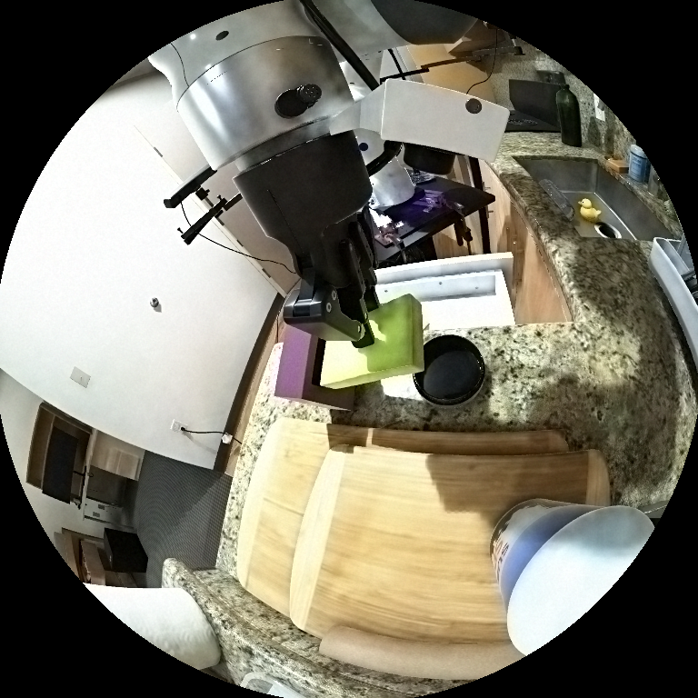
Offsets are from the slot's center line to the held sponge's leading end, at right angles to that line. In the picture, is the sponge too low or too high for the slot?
It's too low in the picture.
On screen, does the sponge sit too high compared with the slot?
No
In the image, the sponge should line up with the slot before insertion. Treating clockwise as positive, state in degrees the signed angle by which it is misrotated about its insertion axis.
+4°
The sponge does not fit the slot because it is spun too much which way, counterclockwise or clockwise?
clockwise
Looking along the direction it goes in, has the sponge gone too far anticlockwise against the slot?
No
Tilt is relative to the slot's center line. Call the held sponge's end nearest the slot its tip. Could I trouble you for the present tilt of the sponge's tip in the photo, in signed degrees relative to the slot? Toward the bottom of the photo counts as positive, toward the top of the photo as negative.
+10°
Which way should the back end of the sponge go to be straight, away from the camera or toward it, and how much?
Away from the camera, 17 degrees.
